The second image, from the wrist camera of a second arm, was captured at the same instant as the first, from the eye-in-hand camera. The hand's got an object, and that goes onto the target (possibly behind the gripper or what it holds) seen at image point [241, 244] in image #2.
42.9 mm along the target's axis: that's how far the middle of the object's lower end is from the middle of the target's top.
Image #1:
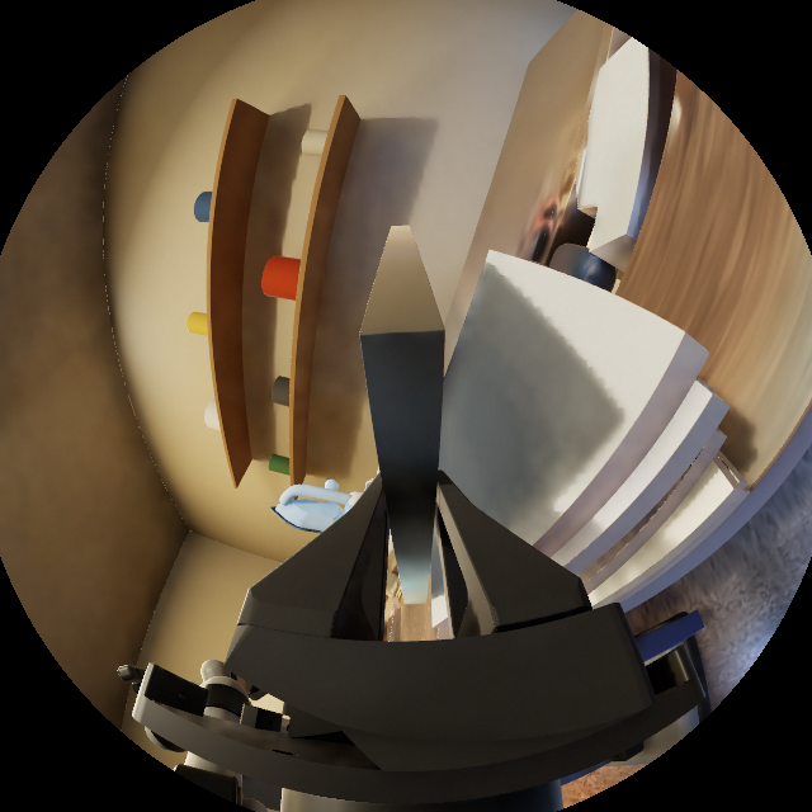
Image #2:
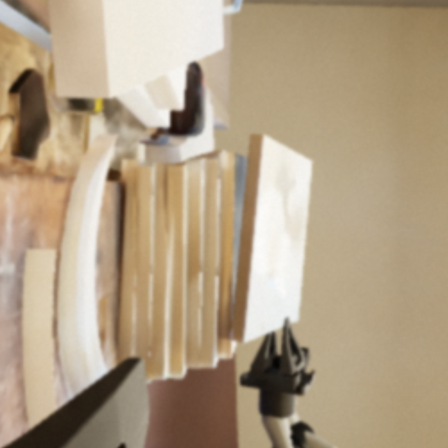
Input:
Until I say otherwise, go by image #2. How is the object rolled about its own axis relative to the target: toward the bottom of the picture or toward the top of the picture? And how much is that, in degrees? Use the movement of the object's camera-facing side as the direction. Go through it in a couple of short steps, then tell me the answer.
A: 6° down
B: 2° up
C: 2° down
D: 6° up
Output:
Across its leading end, its midline runs from (262, 328) to (279, 149)
Matched to the target, that would run from (265, 326) to (276, 147)
So it's rolled about 6° toward the top of the picture
So: D

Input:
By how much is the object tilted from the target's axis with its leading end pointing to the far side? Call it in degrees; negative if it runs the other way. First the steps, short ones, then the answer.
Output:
If it were straight, the object would be seen about 88° from end-on
It's seen about 71° from end-on
Its tail end leans 88 - 71 = 17° to the near side, so its leading end points to the far side
So: 17

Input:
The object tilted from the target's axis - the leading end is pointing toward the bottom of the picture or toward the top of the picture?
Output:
up

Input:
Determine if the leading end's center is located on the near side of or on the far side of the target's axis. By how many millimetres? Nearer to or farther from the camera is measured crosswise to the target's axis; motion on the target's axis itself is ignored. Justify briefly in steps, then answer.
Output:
Image #2: leading end at (270, 237), target at (241, 244)
Image #1: leading end at (419, 397), target at (474, 410)
Let g be the gap along the axis, d the offset away from image #2's camera, and s the offset downward in image #2
s ≈ -11.3 mm
In image #2 it looks 42.0 mm out along the axis: 1.0 g + 0.09 d = 42.0
In image #1 it looks -0.2 mm across the axis (down is positive): -0.8 d + 0.6 s = -0.2
Solving: g = 42.7 mm, d = -8.2 mm
So: 8.2 mm to the near side
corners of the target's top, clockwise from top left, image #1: (488, 248), (686, 330), (432, 628), (425, 427)
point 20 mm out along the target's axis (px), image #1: (450, 404)
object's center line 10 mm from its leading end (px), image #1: (406, 397)
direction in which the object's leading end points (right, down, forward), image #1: [1.00, -0.04, -0.01]
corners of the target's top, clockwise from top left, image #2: (234, 152), (249, 158), (246, 314), (230, 359)
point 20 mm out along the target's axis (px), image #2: (255, 245)
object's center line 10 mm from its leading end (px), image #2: (277, 238)
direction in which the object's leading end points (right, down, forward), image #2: [-0.96, -0.06, 0.28]
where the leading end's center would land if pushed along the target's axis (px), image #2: (241, 237)
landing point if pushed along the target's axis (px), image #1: (468, 409)

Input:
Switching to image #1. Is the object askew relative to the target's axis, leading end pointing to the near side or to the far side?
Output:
near side

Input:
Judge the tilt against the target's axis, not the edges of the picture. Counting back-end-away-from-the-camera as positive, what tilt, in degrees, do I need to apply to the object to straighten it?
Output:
-7 degrees

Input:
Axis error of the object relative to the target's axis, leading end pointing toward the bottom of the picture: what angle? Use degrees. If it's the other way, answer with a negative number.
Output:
-16

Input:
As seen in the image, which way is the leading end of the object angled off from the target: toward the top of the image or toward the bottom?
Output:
top

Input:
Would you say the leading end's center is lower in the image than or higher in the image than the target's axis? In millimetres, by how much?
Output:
0.2 mm higher
